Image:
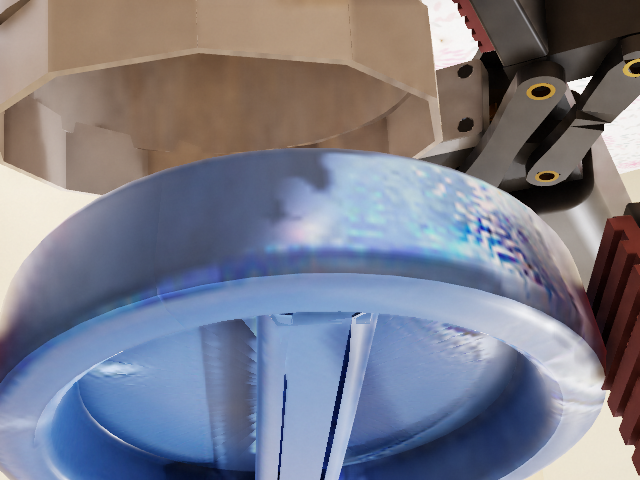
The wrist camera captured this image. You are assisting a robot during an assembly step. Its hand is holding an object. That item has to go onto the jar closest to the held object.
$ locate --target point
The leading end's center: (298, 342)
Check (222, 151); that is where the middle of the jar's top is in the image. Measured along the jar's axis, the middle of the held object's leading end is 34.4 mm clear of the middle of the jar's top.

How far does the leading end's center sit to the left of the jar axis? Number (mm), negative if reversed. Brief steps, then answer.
Leading end at (298, 342), jar at (222, 151)
Gap along the axis ≈ 34.4 mm
Pushed straight on, it lands at (285, 136)
Its miss has a component of 63.7 px right
Scale that way ≈ 5.85 px/mm
Offset = 63.7 / 5.85 = 10.9 mm
Answer: -10.9

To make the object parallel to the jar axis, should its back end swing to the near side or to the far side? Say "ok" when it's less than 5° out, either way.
far side

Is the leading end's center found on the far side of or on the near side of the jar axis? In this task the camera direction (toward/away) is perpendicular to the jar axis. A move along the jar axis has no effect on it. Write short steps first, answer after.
Leading end at (298, 342), jar at (222, 151)
Gap along the axis ≈ 34.4 mm
Pushed straight on, it lands at (285, 136)
Its miss has a component of 11.8 px to the near side
Scale that way ≈ 1.94 px/mm
Offset = 11.8 / 1.94 = 6.1 mm
Answer: near side
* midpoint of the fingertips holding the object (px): (280, 243)
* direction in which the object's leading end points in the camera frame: [-0.08, -0.78, 0.62]
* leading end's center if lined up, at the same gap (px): (230, 349)
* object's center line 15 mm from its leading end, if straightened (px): (303, 440)
